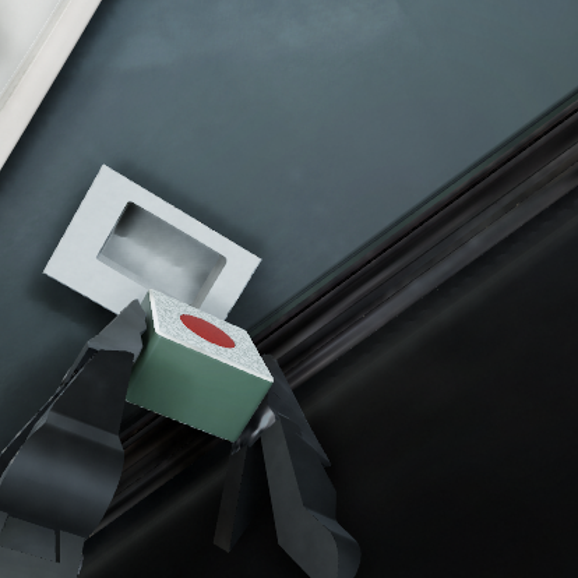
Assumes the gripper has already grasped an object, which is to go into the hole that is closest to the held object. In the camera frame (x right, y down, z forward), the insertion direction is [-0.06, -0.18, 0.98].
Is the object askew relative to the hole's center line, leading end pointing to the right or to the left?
left
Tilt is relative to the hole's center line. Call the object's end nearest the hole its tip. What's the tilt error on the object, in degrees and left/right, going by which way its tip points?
4° left
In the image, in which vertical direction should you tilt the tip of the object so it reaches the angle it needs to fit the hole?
Down
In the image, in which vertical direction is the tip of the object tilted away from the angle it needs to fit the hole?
Up
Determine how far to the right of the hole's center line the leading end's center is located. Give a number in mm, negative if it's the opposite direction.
+7.1
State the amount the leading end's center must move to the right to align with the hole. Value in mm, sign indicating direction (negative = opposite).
-7.1
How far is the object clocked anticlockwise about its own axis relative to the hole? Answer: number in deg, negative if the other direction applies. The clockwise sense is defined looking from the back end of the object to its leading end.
+4
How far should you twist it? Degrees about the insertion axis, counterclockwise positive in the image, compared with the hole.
-4
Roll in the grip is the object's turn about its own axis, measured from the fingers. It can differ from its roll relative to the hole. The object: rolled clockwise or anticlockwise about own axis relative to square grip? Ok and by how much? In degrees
anticlockwise, 3°
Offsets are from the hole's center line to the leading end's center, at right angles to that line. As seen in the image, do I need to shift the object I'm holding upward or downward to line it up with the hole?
upward
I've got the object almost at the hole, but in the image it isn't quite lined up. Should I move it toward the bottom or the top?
top
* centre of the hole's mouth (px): (162,259)
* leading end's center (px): (184,334)
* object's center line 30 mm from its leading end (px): (197,378)
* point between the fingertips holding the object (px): (196,335)
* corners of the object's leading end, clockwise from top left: (149,285), (246,330), (217,379), (121,338)
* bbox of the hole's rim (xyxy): [94, 199, 229, 316]
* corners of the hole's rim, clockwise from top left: (128,199), (229,258), (194,316), (94,259)
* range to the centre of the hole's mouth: 19.6 cm
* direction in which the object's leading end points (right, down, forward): [-0.12, -0.38, 0.92]
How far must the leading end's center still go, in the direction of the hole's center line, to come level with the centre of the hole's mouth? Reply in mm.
Can't tell exactly when looking along the axis: roughly 0 to 13 mm. A side view would settle it.
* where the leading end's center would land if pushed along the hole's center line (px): (183,330)
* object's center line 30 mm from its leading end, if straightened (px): (190,357)
